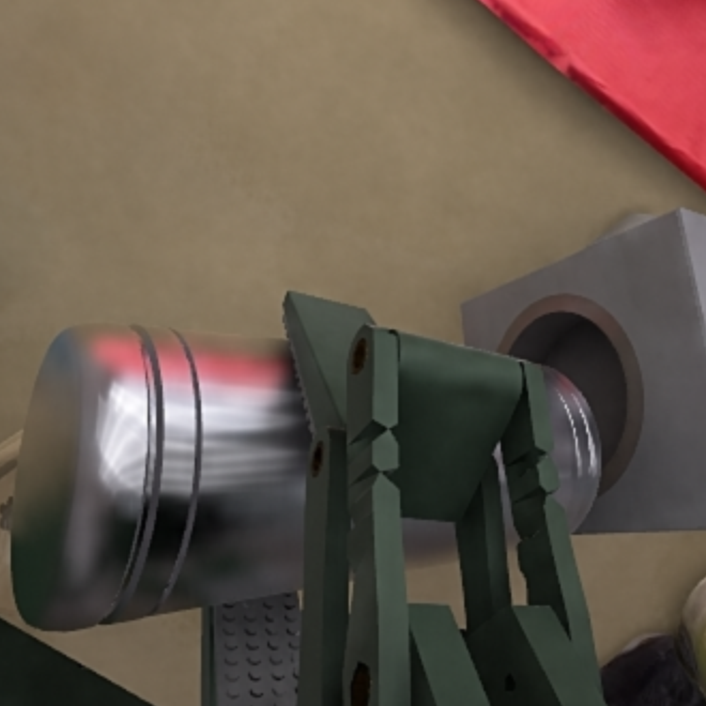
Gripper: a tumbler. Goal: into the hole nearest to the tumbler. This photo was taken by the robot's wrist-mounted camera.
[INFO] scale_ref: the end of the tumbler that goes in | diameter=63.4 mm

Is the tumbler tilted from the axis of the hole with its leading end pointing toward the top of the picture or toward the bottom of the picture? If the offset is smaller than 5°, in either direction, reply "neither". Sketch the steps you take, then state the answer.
Leading end at [534, 452]
50 mm back along its center line: [424, 456]
If it were straight, that would be at [420, 459]
The difference has a component of 3.5 px toward the top of the picture
At about 3.33 px/mm, that's 3.5 / 3.33 = 1.1 mm
Its tail end leans asin(1.1 / 50) = 1° that way, so its leading end points toward the bottom of the picture
Final answer: neither
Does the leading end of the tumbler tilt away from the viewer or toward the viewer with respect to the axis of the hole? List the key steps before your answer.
If it were straight, the tumbler would be seen about 45° from end-on
It's seen about 43° from end-on
Its tail end leans 45 - 43 = 2° toward the viewer, so its leading end points away from the viewer
Final answer: Away
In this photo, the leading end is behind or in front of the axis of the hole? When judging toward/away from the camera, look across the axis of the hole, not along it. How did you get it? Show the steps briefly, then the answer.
Leading end at [534, 452], hole at [557, 396]
Gap along the axis ≈ 19.2 mm
Pushed straight in, it lands at [570, 450]
Its miss has a component of 9.8 px toward the viewer
Scale that way ≈ 1.95 px/mm
Offset = 9.8 / 1.95 = 5.0 mm
Final answer: In front
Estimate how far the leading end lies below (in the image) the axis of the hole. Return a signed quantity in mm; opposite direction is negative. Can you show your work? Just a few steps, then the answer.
Leading end at [534, 452], hole at [557, 396]
Gap along the axis ≈ 19.2 mm
Pushed straight in, it lands at [570, 450]
Its miss has a component of 53.7 px toward the bottom of the picture
Scale that way ≈ 2.68 px/mm
Offset = 53.7 / 2.68 = 20.0 mm
Final answer: +20.0
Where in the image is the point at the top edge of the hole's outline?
[553, 311]
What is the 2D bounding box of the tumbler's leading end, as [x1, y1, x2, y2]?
[476, 366, 603, 543]
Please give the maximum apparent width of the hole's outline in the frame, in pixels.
175
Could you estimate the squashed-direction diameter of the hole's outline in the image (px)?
127
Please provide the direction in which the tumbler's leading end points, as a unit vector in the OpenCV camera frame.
[0.74, 0.15, 0.66]
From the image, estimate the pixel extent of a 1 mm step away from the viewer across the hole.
1.9
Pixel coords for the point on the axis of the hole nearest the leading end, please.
[522, 396]
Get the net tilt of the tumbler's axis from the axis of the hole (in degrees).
3
